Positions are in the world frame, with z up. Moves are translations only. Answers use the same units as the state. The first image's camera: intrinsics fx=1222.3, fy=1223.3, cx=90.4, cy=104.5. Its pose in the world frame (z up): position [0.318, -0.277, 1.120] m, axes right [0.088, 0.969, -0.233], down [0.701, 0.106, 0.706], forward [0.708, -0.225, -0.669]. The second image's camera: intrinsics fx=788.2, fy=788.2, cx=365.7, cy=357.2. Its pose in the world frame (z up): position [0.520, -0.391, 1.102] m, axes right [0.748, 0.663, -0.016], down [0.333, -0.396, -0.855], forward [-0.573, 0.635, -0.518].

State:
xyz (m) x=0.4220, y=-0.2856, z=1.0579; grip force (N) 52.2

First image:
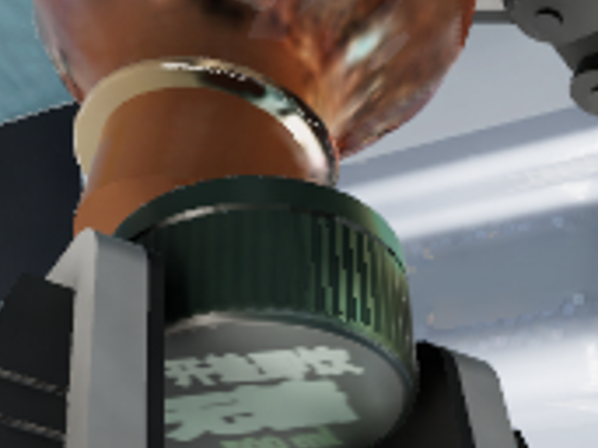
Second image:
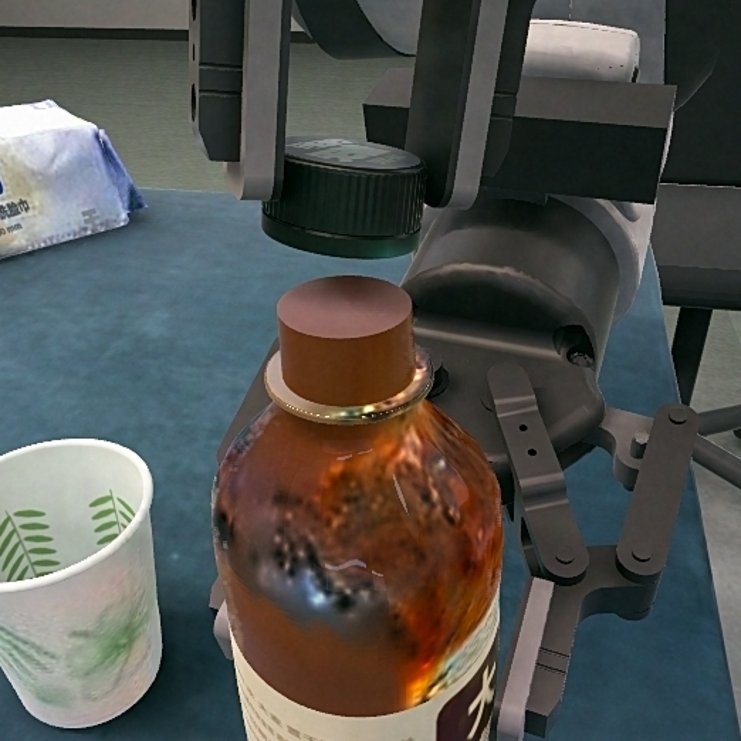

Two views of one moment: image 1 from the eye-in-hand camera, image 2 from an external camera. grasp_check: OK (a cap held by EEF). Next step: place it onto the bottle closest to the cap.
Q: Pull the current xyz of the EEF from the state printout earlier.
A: x=0.4220, y=-0.2856, z=1.0579
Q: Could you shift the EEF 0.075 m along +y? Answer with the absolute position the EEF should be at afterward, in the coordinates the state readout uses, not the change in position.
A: x=0.4220, y=-0.2106, z=1.0579
